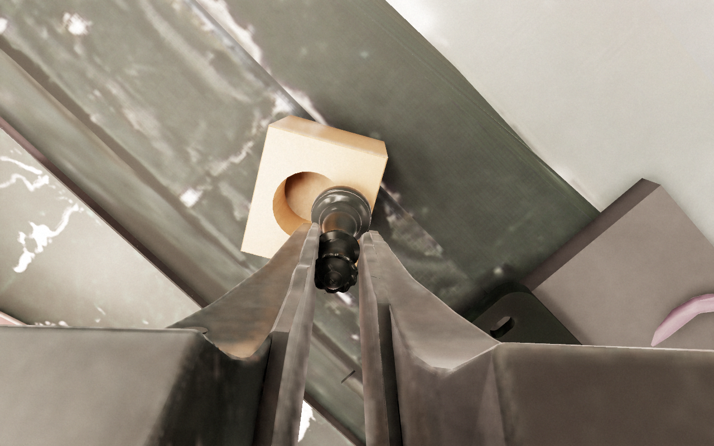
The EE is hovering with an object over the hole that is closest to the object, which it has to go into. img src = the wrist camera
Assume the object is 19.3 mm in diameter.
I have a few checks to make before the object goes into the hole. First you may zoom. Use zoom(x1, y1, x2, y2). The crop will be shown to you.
zoom(230, 80, 480, 330)
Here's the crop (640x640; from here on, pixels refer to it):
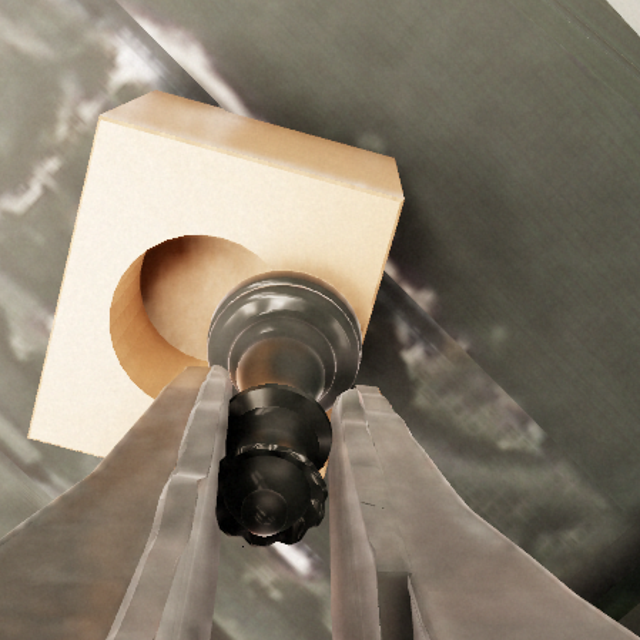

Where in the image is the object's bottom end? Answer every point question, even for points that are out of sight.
(285, 338)

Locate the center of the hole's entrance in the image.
(200, 325)

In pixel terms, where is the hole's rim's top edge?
(198, 234)

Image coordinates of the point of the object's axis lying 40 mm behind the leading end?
(264, 515)

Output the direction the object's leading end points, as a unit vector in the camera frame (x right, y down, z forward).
[0.03, -0.46, 0.89]

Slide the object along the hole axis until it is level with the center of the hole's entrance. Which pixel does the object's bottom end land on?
(286, 333)

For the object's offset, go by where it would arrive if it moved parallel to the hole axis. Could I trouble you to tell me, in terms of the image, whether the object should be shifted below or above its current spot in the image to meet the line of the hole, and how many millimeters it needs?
Above, 1.0 mm

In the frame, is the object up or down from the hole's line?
It's down from the line in the frame.

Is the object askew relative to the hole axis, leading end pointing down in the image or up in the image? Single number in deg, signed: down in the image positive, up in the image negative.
-12

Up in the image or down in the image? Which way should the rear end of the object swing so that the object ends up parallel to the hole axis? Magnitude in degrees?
up, 12°
